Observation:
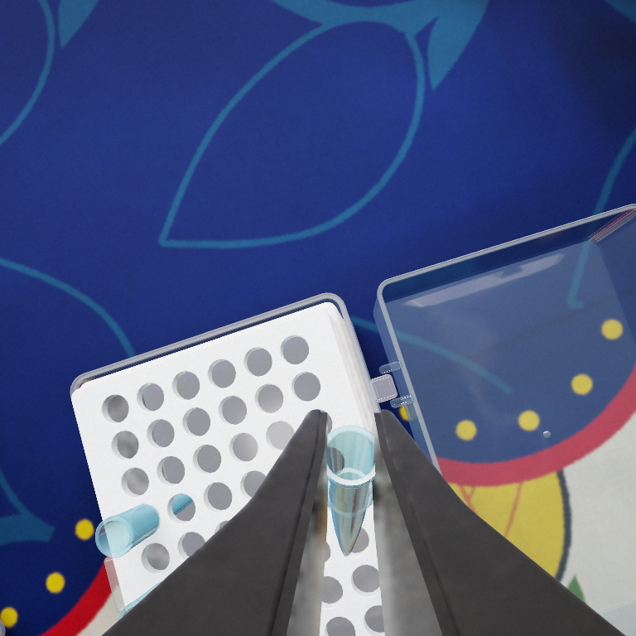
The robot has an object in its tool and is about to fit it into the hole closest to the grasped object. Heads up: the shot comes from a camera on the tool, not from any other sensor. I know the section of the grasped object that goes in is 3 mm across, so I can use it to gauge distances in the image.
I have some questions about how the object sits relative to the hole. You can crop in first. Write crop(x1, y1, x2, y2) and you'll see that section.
crop(250, 446, 440, 636)
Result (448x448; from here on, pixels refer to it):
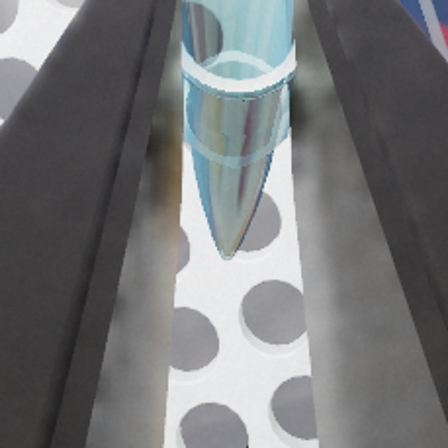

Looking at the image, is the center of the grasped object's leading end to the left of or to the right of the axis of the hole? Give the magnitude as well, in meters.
Left, 0.0013 m

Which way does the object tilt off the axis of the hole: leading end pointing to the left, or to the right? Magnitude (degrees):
Left, 4.8°

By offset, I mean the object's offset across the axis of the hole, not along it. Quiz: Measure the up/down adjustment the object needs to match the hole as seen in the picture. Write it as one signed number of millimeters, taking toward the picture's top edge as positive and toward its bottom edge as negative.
+0.9 mm

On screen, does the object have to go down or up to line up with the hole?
Up

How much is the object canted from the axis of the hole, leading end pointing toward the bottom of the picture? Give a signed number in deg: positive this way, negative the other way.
25.3

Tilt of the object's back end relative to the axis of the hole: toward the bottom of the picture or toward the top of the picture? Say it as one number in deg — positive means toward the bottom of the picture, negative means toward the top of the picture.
-25.3
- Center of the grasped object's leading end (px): (227, 253)
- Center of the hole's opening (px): (245, 223)
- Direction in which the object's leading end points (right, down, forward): [0.03, 0.52, 0.85]

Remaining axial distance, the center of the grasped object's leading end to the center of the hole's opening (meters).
Can't tell exactly when looking along the axis: about 0.0040 to 0.0230 m. A side view would settle it.
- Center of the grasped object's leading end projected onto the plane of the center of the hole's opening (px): (233, 232)
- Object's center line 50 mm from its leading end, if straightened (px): (171, 429)
